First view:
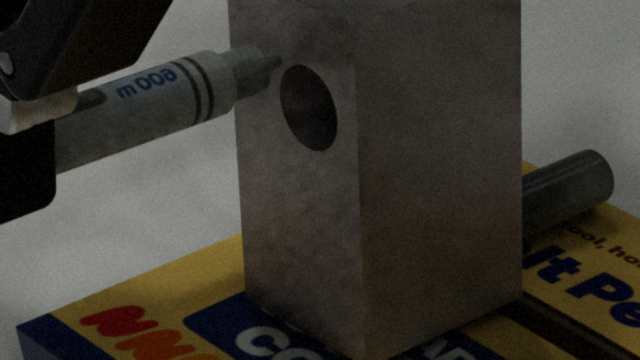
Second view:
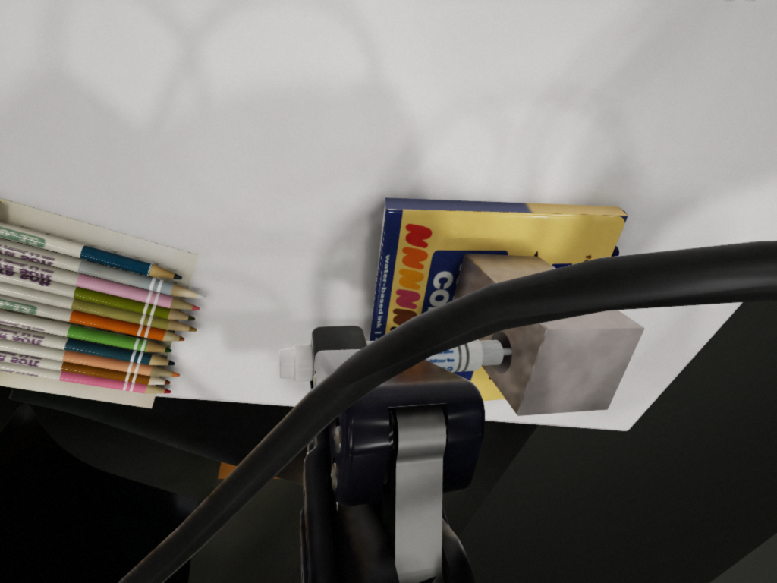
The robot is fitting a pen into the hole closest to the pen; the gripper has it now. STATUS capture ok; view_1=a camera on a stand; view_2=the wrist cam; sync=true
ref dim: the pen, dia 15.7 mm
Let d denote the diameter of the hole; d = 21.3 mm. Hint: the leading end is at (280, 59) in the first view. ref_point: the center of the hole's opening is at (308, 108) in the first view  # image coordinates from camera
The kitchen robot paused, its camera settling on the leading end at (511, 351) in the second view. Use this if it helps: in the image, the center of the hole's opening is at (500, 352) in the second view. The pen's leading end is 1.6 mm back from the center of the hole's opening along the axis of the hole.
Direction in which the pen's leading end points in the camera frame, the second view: [0.96, -0.01, 0.28]
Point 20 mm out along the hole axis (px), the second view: (464, 353)
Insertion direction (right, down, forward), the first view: [0.77, -0.31, 0.56]
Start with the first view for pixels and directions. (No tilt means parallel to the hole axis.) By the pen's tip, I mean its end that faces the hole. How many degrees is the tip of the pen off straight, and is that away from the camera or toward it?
1.5°, away from the camera
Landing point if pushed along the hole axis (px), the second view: (514, 351)
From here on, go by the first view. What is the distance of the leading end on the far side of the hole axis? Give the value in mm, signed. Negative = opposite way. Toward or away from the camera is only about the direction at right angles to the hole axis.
1.6
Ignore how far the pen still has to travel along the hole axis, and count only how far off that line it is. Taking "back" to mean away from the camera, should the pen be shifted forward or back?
forward
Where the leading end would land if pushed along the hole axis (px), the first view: (285, 57)
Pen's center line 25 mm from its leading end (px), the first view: (196, 88)
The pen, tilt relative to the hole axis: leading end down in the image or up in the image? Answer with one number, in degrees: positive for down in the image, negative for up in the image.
0.5
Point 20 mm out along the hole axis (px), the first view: (241, 133)
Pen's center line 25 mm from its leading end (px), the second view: (464, 354)
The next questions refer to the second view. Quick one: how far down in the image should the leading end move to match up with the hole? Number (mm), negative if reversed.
0.2
